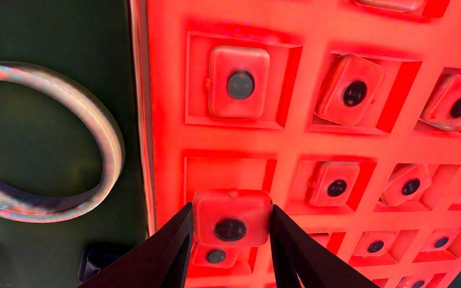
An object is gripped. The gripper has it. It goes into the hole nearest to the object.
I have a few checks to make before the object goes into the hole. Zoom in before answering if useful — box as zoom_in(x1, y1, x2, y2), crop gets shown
zoom_in(130, 78, 340, 288)
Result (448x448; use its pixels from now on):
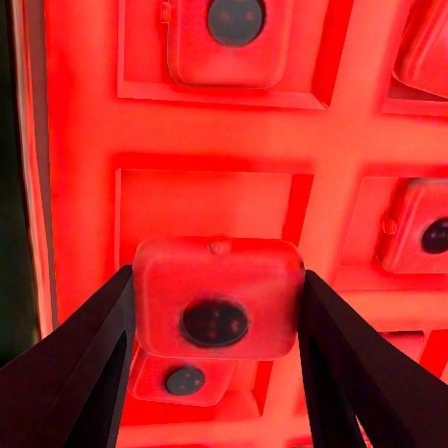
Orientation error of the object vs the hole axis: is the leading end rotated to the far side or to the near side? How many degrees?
2 degrees to the far side
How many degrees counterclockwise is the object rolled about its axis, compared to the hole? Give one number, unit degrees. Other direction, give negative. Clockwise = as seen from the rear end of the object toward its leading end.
5
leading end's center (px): (217, 288)
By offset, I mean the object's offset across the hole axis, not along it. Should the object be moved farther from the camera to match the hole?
Yes
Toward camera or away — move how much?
5.5 mm away from the camera.
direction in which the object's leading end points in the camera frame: [0.02, -0.41, 0.91]
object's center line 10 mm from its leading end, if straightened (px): (223, 318)
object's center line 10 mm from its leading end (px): (217, 318)
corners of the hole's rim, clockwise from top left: (115, 167), (315, 173), (288, 291), (113, 294)
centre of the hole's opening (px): (211, 235)
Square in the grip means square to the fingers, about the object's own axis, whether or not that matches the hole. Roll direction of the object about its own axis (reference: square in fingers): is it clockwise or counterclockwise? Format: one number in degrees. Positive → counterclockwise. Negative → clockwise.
0
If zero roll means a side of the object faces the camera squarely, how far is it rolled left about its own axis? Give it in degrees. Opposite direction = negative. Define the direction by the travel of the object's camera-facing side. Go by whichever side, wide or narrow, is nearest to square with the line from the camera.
-1
